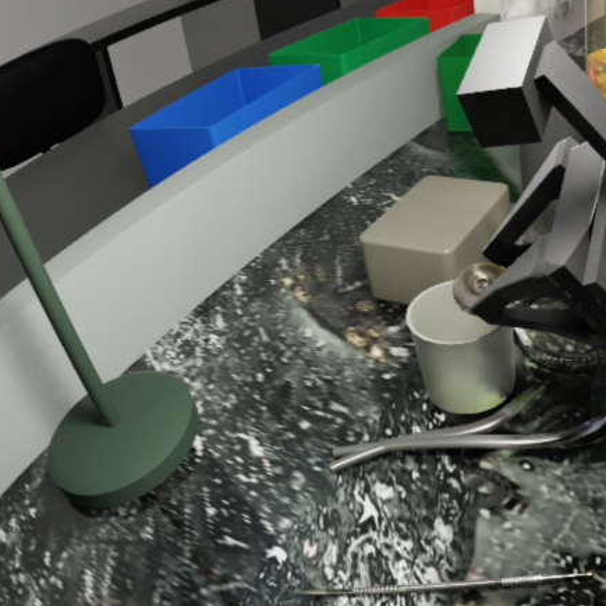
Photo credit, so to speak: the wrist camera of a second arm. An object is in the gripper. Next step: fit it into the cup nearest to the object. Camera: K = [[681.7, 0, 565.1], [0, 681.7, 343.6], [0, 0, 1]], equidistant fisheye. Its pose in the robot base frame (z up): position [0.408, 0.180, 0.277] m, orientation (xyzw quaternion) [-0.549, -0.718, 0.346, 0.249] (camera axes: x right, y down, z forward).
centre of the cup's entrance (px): (459, 309)
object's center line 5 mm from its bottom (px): (482, 285)
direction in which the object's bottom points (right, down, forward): [0.03, 0.50, 0.86]
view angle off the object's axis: 36 degrees
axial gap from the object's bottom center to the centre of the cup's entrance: 24.8 mm
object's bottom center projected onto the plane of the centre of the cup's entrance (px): (488, 329)
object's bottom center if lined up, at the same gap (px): (454, 272)
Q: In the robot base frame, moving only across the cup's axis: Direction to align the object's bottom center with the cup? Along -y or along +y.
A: -y
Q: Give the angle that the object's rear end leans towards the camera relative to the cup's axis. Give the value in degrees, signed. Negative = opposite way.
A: 20
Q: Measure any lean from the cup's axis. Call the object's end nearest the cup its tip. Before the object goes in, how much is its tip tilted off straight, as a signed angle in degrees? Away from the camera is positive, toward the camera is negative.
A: +20°
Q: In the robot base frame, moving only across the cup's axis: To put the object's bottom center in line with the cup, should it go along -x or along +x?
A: -x
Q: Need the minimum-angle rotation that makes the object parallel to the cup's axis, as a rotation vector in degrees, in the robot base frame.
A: [5, -20, 0]
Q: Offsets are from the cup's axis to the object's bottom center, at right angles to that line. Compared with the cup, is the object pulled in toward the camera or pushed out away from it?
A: Pulled in
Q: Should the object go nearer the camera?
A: No
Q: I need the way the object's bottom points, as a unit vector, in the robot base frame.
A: [-0.34, -0.08, -0.94]
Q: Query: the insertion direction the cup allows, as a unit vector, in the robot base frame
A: [0.00, 0.00, -1.00]
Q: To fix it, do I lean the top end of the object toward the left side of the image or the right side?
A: Right side
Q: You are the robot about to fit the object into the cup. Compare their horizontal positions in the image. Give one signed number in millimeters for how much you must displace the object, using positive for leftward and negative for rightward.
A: +13.9 mm
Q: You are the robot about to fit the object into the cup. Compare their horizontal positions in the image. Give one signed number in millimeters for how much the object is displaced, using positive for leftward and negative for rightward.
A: -13.9 mm
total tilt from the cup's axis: 20 degrees
